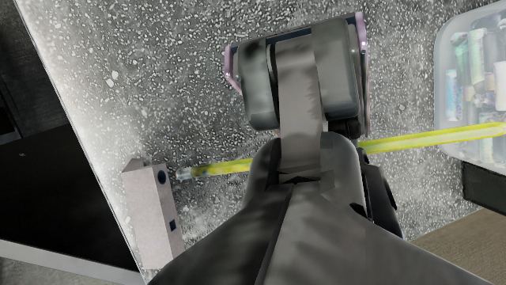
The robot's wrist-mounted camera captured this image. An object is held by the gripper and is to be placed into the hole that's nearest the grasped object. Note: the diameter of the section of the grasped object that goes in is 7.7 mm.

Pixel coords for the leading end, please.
[177, 175]

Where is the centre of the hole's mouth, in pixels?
[161, 177]

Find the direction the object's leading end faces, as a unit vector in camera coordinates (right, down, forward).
[-0.95, 0.15, 0.26]

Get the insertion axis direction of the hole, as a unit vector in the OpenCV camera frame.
[-0.94, 0.18, 0.29]

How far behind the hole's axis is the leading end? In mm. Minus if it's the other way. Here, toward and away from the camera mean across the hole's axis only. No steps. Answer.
-5.5

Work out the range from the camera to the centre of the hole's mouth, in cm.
21.2 cm

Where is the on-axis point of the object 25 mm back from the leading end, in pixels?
[212, 170]

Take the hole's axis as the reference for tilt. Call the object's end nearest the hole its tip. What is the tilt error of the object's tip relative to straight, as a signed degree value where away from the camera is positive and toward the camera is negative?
-2°

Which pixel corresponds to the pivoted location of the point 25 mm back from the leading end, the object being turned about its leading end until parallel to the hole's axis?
[212, 169]
